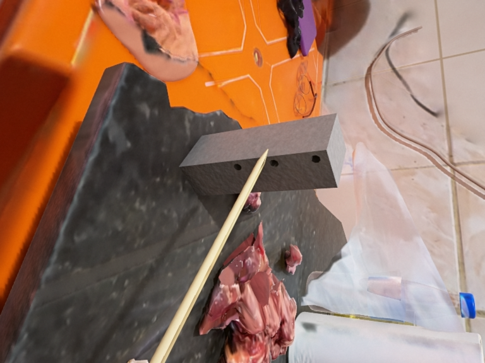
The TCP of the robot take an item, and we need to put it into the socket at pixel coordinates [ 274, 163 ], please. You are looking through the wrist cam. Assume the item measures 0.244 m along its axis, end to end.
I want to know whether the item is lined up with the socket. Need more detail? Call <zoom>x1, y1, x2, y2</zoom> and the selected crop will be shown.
<zoom>220, 100, 320, 200</zoom>
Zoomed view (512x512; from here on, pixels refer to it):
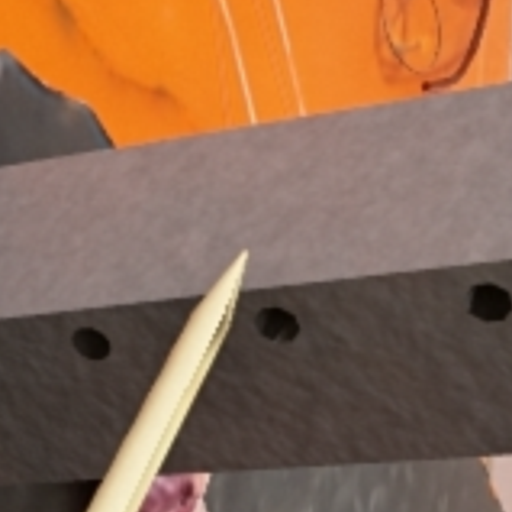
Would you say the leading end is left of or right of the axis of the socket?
Left
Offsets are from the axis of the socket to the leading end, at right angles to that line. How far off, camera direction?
10 mm too close to the camera.
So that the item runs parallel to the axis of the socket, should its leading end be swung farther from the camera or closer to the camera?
Closer
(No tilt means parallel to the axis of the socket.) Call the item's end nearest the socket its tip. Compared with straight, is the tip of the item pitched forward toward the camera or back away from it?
The tip is pitched back away from the camera.
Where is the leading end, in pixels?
(245, 253)
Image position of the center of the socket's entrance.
(277, 324)
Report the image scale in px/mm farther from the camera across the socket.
5.6
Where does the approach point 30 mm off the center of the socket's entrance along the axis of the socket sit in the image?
(209, 480)
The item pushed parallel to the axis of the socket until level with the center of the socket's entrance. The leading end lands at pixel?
(247, 248)
